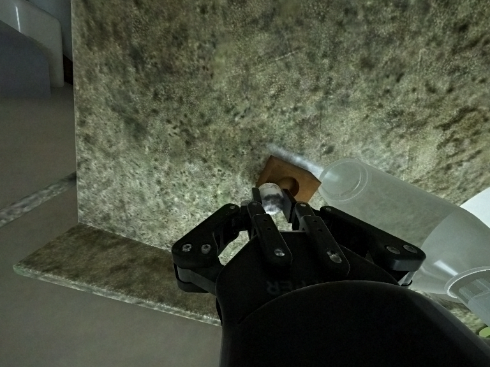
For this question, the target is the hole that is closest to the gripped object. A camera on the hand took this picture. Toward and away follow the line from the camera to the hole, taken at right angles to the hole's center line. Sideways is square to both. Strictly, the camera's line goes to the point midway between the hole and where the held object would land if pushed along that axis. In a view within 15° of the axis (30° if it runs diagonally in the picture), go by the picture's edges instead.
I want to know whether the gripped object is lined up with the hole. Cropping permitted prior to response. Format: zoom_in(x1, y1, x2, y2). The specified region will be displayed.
zoom_in(210, 140, 320, 250)
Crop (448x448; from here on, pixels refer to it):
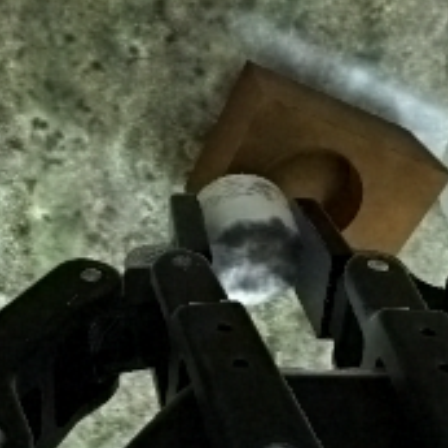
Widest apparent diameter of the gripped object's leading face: 101 px
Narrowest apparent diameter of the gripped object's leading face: 83 px
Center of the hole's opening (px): (306, 198)
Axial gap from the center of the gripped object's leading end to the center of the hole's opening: 3.6 mm
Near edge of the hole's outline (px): (292, 150)
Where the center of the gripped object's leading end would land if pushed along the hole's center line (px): (237, 212)
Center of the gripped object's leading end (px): (238, 218)
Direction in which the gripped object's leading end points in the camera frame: [-0.01, -0.49, 0.87]
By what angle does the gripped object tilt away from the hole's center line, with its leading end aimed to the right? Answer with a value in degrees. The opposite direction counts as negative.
0
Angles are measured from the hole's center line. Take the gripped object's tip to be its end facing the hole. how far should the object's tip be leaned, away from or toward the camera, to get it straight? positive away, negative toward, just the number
+5°
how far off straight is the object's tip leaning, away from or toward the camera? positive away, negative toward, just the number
-5°
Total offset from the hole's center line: 20.1 mm
